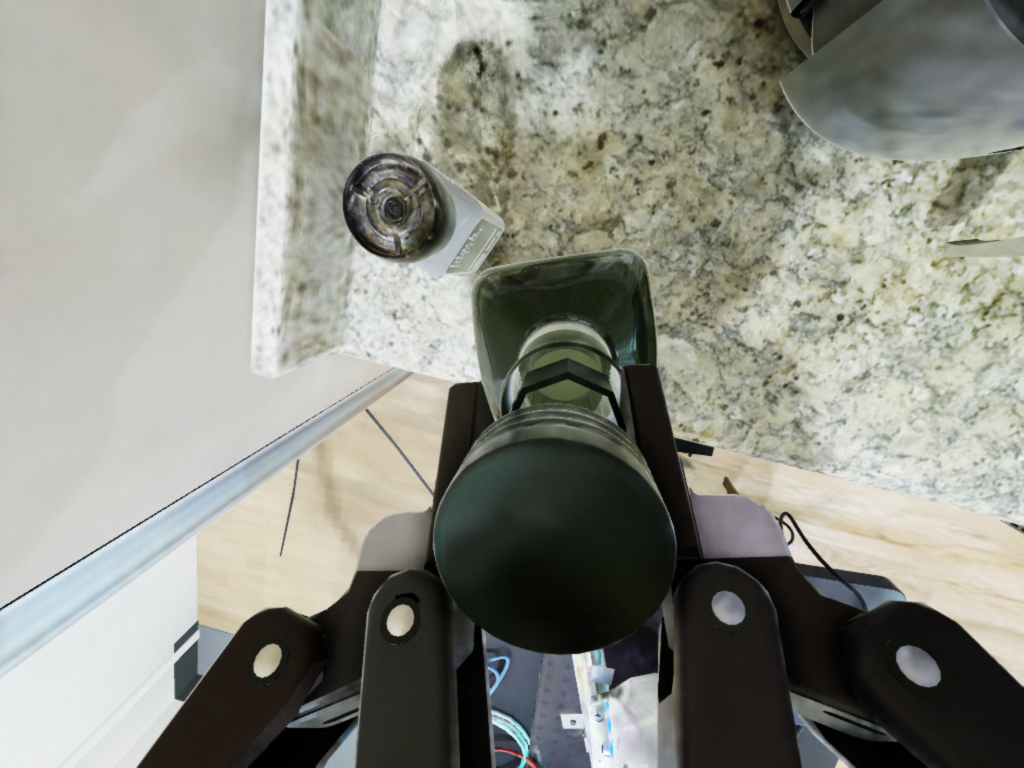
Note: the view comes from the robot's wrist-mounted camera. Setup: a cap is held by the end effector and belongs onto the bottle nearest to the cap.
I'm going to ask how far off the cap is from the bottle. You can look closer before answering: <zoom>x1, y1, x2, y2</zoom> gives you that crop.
<zoom>410, 330, 740, 660</zoom>
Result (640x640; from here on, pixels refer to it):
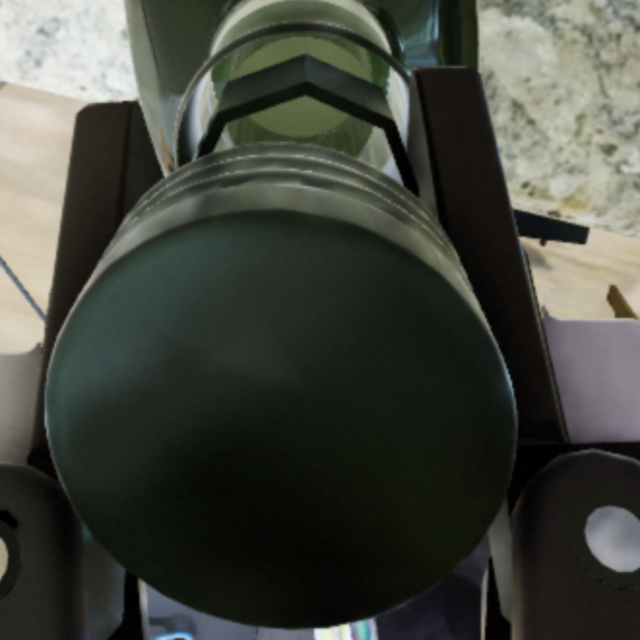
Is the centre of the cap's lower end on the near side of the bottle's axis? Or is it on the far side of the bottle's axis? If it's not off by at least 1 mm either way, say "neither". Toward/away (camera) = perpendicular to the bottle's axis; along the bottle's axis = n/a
Far side
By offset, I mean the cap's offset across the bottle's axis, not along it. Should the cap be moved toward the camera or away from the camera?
toward the camera
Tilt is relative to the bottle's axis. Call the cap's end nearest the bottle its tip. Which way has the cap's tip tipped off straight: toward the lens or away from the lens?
Away from the lens, by 3°.
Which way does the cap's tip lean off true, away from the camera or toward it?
Away
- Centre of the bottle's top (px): [300, 199]
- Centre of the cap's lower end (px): [279, 315]
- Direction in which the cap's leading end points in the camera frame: [0.12, -0.23, 0.97]
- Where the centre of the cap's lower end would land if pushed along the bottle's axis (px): [283, 221]
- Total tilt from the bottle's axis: 3°
